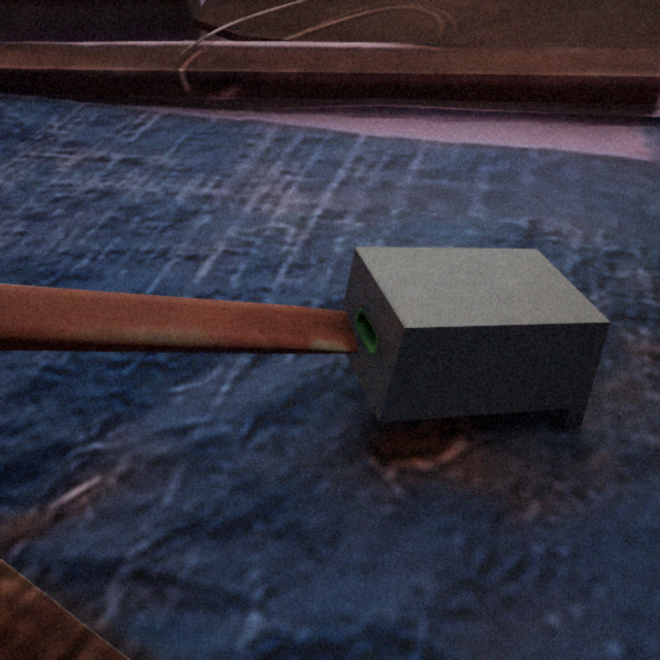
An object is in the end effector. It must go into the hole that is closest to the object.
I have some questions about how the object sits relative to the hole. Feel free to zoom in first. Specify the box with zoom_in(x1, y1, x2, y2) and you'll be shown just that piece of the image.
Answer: zoom_in(170, 150, 440, 420)
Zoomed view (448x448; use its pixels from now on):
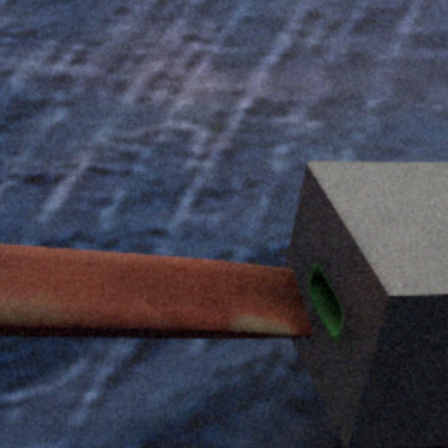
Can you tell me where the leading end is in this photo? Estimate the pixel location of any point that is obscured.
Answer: (301, 302)
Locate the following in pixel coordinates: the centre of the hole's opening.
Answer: (325, 301)
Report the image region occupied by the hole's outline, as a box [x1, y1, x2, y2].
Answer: [310, 267, 341, 336]
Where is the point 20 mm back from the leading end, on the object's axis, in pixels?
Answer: (173, 296)
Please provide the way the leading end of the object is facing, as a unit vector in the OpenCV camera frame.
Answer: [0.82, 0.04, 0.57]
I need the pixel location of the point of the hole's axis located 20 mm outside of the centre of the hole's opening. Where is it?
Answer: (185, 305)
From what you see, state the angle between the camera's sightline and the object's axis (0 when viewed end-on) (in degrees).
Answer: 53.4
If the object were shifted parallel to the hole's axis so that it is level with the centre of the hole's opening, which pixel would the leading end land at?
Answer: (335, 301)
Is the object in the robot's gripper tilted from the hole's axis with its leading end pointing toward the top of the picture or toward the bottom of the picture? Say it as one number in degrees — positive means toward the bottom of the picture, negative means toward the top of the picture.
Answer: 3.6
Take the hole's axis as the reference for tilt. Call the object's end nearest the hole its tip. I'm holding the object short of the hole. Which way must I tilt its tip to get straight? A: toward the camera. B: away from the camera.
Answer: A
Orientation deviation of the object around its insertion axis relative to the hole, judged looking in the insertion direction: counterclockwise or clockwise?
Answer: clockwise
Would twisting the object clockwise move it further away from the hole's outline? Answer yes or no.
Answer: Yes
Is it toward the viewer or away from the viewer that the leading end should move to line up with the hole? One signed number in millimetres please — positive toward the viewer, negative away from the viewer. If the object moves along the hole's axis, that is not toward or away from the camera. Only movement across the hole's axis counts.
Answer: -4
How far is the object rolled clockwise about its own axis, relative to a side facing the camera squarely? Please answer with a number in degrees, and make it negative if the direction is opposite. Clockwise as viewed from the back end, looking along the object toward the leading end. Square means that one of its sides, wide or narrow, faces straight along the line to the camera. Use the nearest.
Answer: -30.5
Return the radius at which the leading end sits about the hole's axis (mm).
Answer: 4
